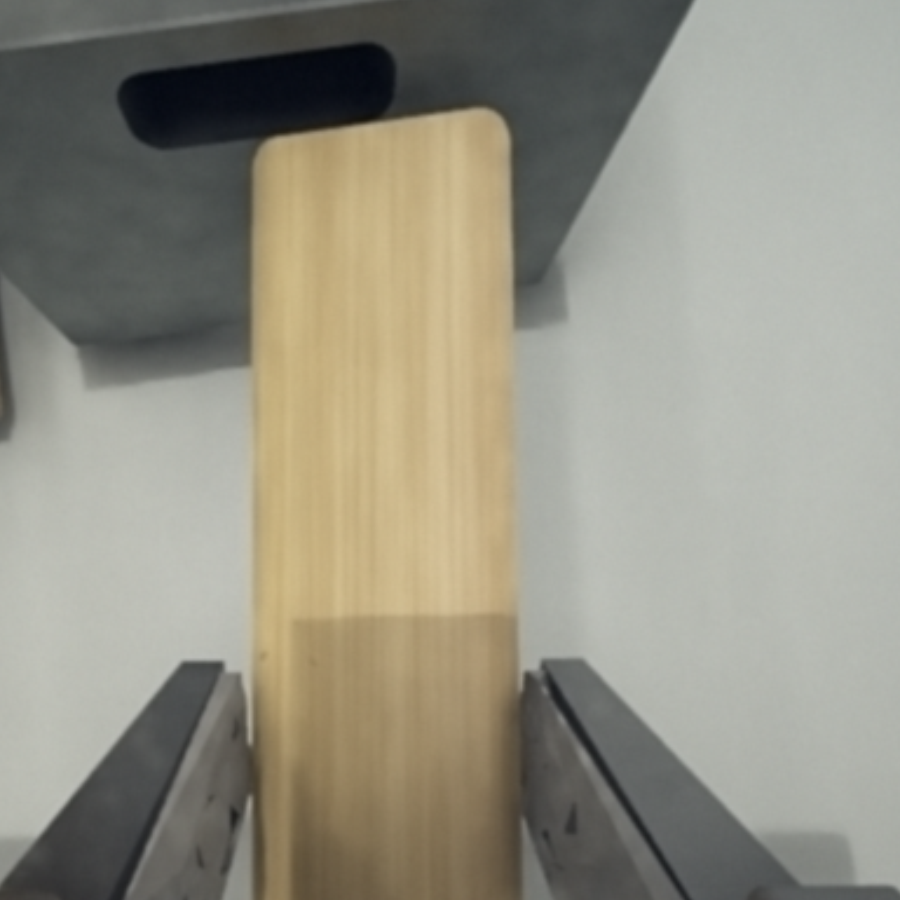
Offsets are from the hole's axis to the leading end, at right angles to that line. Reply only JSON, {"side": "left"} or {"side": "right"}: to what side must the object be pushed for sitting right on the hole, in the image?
{"side": "left"}
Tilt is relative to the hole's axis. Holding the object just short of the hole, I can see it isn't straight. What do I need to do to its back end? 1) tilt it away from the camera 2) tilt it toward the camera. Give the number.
1
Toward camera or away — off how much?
3.0 mm away from the camera.
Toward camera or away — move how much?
3.0 mm toward the camera.
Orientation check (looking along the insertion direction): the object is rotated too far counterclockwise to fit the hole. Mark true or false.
True
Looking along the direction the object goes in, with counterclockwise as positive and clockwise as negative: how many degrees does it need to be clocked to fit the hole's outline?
-10°
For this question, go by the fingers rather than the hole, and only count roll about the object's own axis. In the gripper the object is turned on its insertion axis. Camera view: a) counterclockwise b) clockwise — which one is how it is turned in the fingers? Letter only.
a
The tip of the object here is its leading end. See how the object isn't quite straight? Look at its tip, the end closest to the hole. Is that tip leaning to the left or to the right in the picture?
Right
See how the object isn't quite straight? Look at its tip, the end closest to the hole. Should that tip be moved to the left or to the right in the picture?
Left
